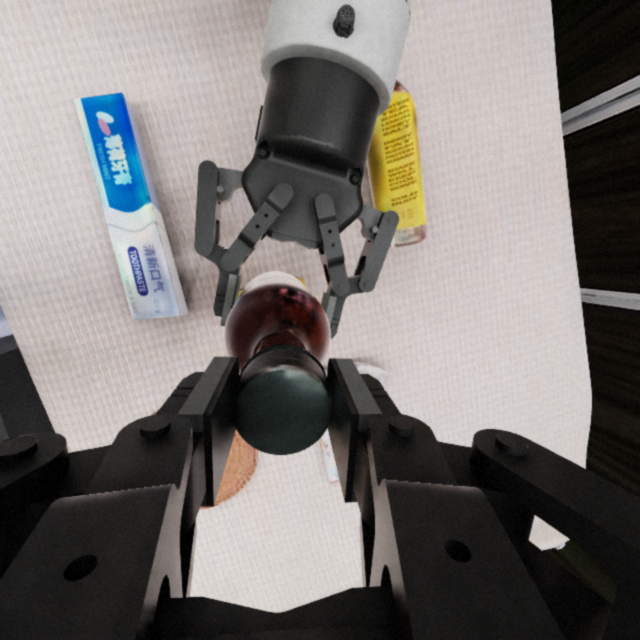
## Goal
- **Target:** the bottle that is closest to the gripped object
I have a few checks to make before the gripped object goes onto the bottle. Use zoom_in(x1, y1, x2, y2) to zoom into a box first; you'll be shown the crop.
zoom_in(190, 280, 390, 480)
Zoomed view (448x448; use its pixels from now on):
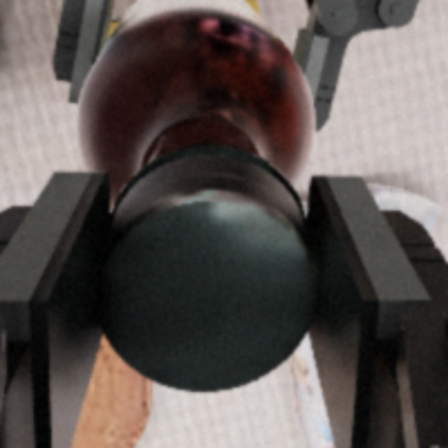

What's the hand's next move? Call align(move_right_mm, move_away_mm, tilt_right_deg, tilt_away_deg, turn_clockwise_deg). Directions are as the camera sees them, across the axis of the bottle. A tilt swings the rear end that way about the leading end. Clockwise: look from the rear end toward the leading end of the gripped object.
align(-0.4, 3.5, 2, -6, 0)

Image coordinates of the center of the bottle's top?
(204,195)

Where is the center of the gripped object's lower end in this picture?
(208,237)

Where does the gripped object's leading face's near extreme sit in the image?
(203,143)

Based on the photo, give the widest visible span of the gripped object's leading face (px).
200

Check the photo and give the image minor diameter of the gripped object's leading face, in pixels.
179

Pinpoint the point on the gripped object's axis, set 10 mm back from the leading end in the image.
(208,271)

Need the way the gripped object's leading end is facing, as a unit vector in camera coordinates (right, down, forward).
[-0.10, -0.28, 0.96]

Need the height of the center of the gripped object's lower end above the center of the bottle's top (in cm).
3.06

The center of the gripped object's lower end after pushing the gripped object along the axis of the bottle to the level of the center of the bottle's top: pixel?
(205,177)
